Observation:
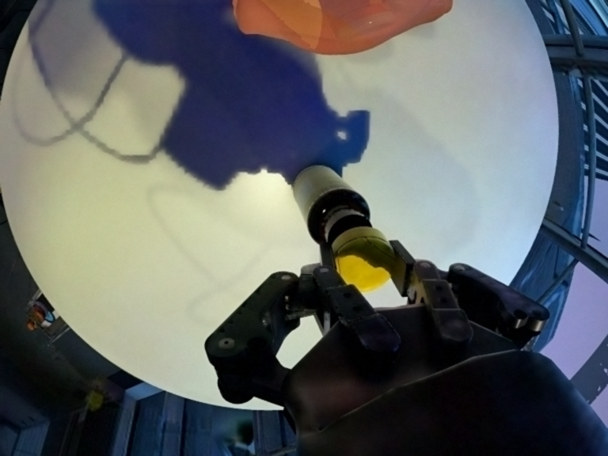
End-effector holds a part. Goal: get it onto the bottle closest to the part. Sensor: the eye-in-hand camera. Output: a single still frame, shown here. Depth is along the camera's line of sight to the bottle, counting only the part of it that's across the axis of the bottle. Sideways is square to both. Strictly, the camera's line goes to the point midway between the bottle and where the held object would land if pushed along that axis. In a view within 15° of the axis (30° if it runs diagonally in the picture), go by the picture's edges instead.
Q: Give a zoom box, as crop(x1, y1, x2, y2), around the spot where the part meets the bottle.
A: crop(280, 190, 400, 310)
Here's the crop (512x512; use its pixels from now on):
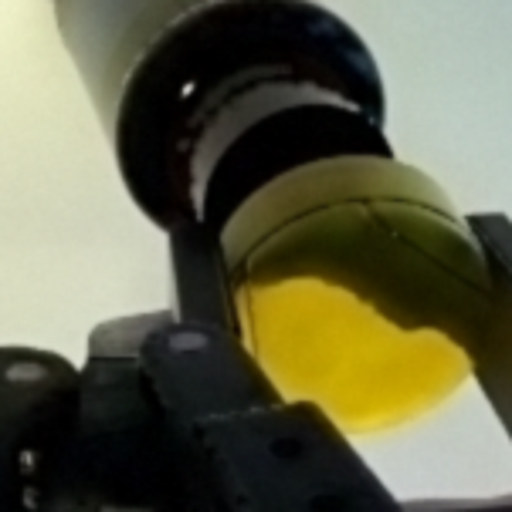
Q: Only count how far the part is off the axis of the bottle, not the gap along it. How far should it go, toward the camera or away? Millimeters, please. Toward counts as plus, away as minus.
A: +6.3 mm
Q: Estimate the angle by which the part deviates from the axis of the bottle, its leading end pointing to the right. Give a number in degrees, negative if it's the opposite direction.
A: 10.1
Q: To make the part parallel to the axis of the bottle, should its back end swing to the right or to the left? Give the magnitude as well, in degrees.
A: right, 10.1°
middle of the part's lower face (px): (340, 267)
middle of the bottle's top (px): (302, 198)
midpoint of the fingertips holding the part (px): (335, 275)
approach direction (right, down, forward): [-0.17, -0.44, 0.88]
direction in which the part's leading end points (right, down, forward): [-0.02, -0.52, 0.85]
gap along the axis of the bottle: 11.8 mm
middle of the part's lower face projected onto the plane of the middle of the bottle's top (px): (314, 228)
